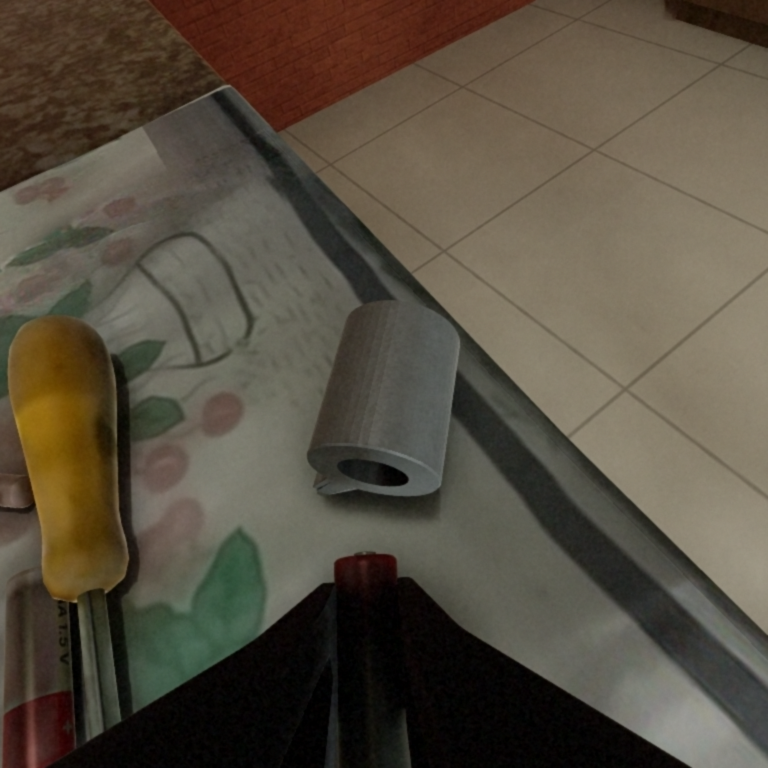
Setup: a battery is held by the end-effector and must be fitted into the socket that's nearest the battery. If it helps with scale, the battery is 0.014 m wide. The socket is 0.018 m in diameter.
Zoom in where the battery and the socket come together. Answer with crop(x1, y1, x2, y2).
crop(120, 308, 580, 768)
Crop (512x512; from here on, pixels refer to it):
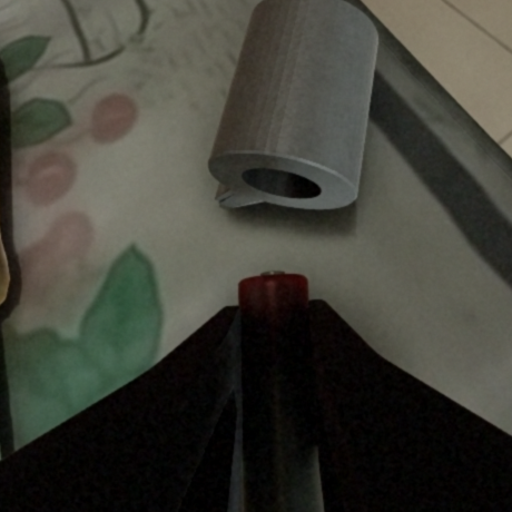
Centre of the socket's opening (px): [281, 184]
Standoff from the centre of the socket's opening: 18.5 mm
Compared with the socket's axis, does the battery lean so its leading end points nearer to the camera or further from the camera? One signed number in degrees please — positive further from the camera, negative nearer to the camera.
-1
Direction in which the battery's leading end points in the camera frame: [-0.07, -0.89, 0.46]
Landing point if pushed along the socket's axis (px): [290, 185]
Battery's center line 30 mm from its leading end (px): [281, 452]
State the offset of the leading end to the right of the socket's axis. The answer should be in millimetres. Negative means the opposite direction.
2.0
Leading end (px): [272, 272]
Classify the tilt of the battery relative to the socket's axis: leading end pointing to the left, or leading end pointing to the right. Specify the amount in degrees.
Left, 15 degrees
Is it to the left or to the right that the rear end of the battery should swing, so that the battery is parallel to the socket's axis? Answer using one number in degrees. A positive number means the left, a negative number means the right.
15
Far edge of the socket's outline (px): [279, 196]
